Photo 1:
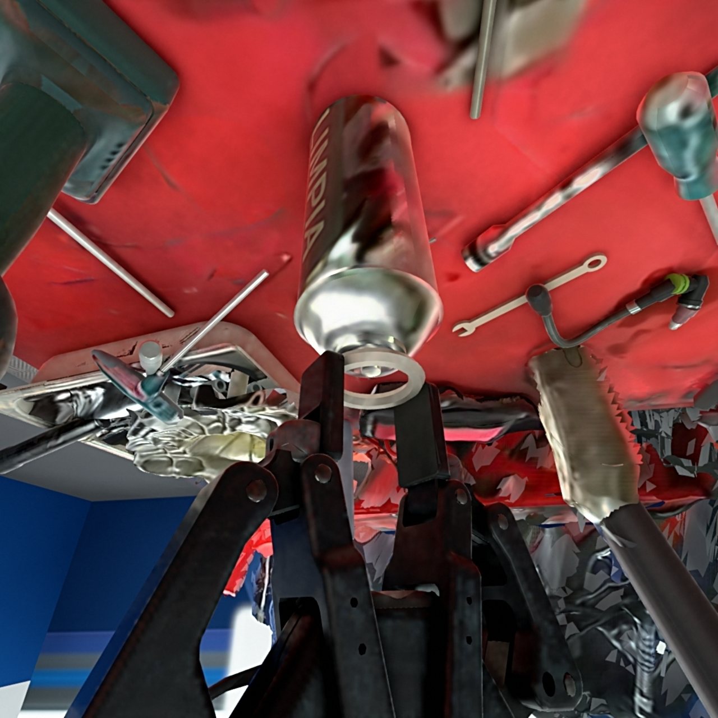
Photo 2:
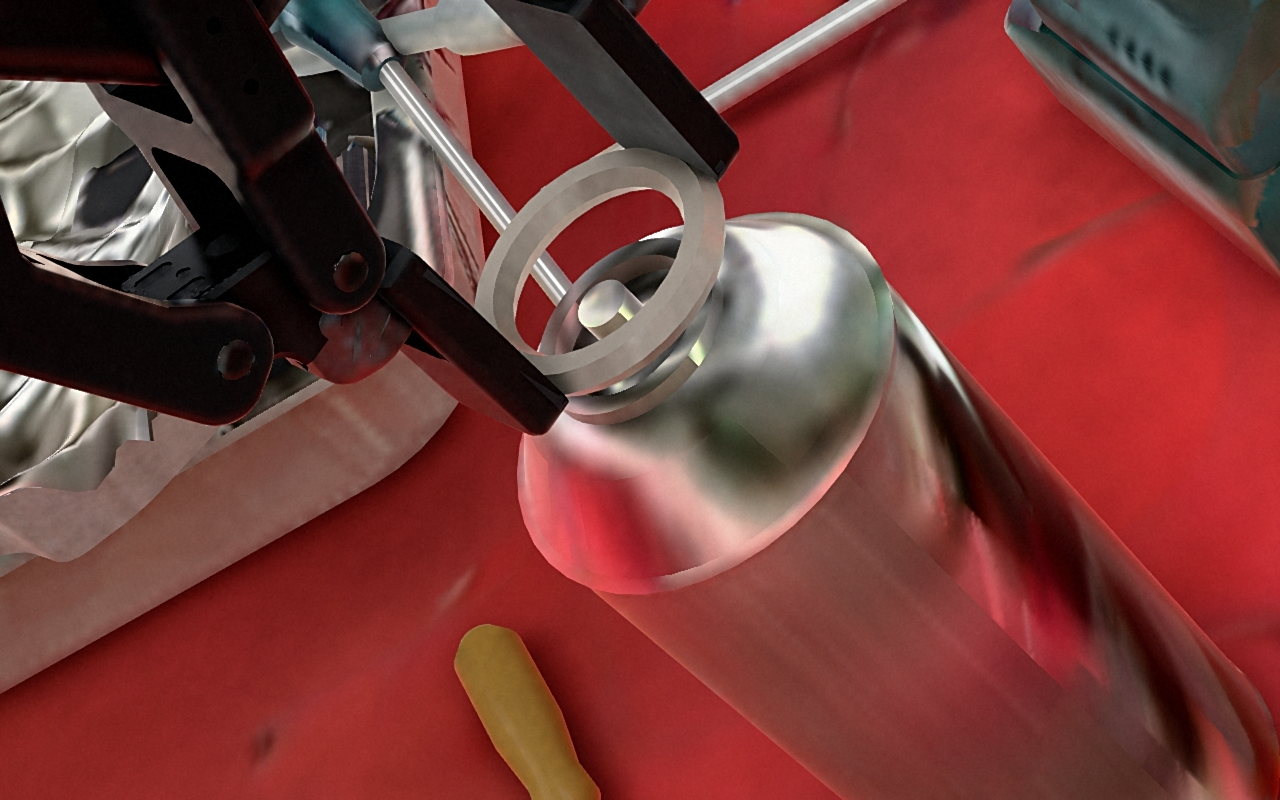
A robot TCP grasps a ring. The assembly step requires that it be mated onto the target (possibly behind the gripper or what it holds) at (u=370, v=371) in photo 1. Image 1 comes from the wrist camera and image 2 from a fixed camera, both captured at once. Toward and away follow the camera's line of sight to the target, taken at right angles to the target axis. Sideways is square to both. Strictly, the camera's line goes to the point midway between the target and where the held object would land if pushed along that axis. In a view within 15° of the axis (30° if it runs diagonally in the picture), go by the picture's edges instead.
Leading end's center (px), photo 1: [371, 375]
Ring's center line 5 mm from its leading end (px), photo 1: [372, 386]
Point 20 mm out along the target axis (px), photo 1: [373, 417]
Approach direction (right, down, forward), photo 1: [-0.02, -0.85, 0.53]
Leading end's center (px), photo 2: [608, 281]
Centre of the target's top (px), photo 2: [601, 303]
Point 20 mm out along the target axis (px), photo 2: [519, 224]
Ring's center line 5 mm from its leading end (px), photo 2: [589, 261]
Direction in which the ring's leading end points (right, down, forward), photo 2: [0.54, 0.53, 0.66]
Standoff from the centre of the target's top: 3.8 mm
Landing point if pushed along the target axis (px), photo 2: [623, 296]
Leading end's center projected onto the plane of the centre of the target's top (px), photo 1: [371, 367]
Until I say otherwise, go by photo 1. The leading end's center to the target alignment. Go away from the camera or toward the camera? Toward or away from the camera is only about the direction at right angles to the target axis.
Away
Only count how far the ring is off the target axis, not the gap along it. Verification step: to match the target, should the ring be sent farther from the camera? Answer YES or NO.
YES
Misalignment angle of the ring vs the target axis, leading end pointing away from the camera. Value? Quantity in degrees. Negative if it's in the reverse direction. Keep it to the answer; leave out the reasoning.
1.1
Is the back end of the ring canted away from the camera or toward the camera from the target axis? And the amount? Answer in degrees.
1.1° toward
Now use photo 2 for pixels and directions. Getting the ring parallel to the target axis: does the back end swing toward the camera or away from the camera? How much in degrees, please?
0.3° away
